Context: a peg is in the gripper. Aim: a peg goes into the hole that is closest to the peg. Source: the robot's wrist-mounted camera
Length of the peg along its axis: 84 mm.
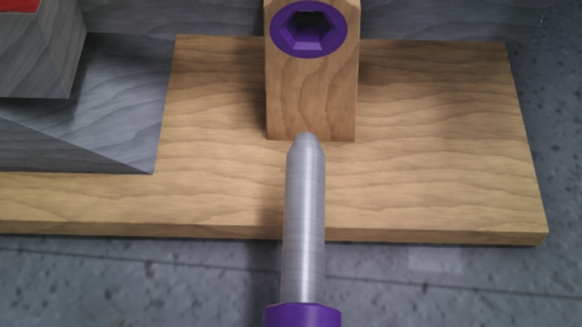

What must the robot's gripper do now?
Tilt the peg's tail end 10° toward the viewer, pivoting on its leading end. Shift the peg 6.5 mm toward the viewer. Then guide it straight in.
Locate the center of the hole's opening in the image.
(308, 30)
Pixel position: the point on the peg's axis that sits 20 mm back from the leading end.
(303, 227)
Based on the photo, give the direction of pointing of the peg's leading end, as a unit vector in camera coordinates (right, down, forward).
[0.04, -0.90, 0.43]
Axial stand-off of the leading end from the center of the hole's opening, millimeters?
24.1 mm
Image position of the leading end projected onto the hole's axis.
(308, 115)
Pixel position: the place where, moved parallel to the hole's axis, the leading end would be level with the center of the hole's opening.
(307, 51)
